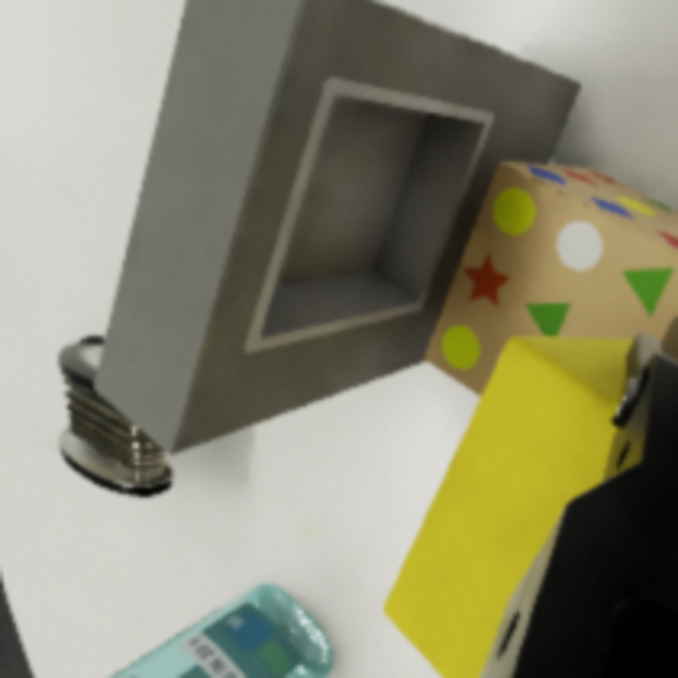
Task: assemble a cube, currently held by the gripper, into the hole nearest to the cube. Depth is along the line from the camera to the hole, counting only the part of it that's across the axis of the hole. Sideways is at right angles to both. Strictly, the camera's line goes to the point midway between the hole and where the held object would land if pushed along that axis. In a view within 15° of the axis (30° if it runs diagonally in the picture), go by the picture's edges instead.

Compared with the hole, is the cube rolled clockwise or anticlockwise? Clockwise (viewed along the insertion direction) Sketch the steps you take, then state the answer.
Across its leading end, its midline runs from (474, 566) to (587, 334)
Matched to the hole, that would run from (485, 560) to (578, 335)
So it's rolled about 7° clockwise
=> clockwise
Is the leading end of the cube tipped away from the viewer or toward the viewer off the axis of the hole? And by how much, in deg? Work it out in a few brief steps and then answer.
If it were straight, the cube would be seen about 76° from end-on
It's seen about 67° from end-on
Its rear end leans 76 - 67 = 9° toward the viewer, so its leading end points away from the viewer
=> away, 9°
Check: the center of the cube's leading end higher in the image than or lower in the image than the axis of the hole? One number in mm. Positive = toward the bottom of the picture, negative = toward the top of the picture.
23.9
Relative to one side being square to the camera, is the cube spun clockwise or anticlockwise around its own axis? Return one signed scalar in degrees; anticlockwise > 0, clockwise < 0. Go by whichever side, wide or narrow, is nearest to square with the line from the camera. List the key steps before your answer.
Across its leading end, its midline runs from (474, 566) to (587, 334)
Square to the camera, that would run from (443, 572) to (607, 346)
So it's rolled about 25° anticlockwise
=> 25
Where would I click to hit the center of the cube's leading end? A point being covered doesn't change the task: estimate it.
(529, 453)
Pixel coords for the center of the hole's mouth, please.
(384, 219)
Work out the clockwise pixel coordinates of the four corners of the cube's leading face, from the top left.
(507, 332), (643, 336), (544, 534), (376, 611)
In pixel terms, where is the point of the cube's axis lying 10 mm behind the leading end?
(571, 486)
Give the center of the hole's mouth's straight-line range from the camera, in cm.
15.4 cm
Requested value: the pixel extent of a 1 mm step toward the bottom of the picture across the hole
4.5
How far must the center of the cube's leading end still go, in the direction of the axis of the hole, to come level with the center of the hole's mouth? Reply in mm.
56.1 mm
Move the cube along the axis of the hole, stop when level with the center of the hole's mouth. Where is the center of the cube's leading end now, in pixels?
(313, 307)
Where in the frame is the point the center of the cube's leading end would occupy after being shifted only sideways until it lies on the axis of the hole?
(599, 345)
